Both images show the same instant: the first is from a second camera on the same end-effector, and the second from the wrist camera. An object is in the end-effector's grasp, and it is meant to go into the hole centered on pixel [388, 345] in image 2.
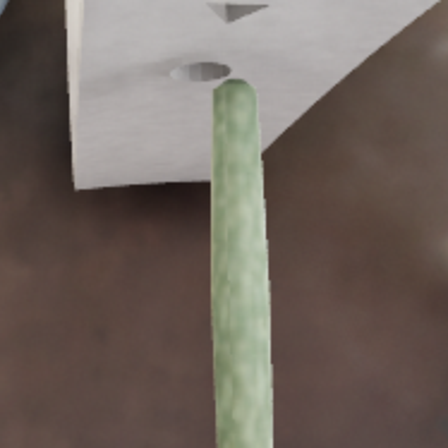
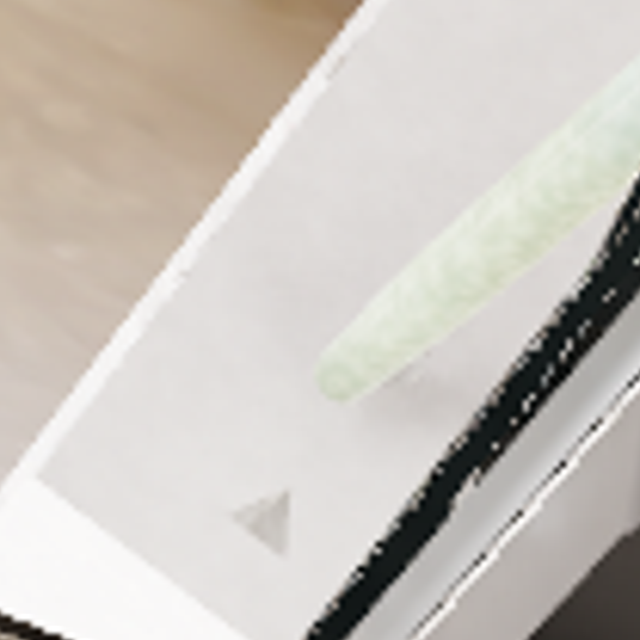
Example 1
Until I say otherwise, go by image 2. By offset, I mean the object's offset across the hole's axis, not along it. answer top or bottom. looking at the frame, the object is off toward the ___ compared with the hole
bottom

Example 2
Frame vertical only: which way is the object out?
Toward the bottom

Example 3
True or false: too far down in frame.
True

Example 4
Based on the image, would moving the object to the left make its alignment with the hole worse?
Yes

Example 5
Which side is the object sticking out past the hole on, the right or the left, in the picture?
left

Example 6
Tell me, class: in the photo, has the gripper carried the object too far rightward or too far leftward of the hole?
It has carried it too far leftward.
